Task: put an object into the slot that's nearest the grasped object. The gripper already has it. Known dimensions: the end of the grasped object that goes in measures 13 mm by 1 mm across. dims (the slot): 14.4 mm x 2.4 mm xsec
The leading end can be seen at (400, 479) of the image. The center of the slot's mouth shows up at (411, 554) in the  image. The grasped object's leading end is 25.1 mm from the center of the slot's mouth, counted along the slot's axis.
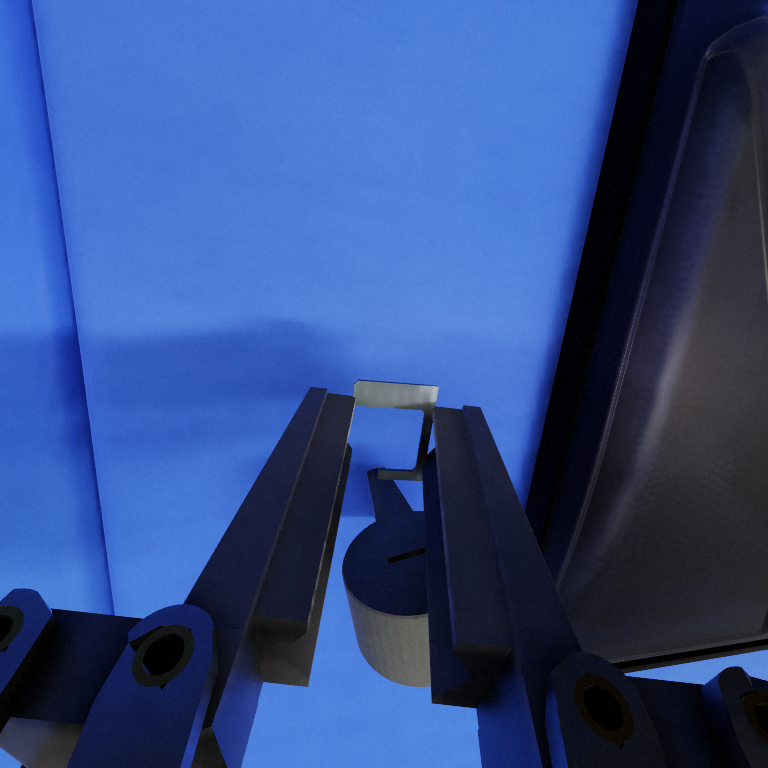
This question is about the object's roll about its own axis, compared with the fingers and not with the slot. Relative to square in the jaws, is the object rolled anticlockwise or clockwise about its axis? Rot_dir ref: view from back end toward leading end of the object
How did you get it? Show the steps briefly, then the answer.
Across its leading end, its midline runs from (377, 478) to (422, 480)
Square in the fingers, that would run from (377, 476) to (422, 481)
So it's rolled about 7° anticlockwise
Final answer: anticlockwise

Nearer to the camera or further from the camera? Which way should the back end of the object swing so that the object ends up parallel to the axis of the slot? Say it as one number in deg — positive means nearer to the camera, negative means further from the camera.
-3

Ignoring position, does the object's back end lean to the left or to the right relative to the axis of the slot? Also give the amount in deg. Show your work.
Leading end at (400, 479)
20 mm back along its center line: (409, 415)
If it were straight, that would be at (390, 414)
The difference has a component of 18.9 px to the right
At about 3.71 px/mm, that's 18.9 / 3.71 = 5.1 mm
Its back end leans asin(5.1 / 20) = 15° that way, so its leading end points to the left
Final answer: 15° right

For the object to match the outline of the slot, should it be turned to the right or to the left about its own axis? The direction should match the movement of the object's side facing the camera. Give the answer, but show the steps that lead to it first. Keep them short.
Across its leading end, its midline runs from (377, 478) to (422, 480)
Matched to the slot, that would run from (377, 479) to (421, 478)
So it's rolled about 7° to the left
Final answer: right

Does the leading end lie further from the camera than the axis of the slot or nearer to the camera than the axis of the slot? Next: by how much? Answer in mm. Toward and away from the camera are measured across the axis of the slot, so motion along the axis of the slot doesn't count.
1.6 mm further

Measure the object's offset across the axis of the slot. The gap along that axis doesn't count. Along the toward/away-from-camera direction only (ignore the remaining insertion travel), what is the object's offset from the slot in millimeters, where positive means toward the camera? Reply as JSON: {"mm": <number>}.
{"mm": -1.6}
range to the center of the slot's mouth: 12.5 cm
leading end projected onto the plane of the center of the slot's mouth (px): (411, 550)
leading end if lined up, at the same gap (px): (399, 482)
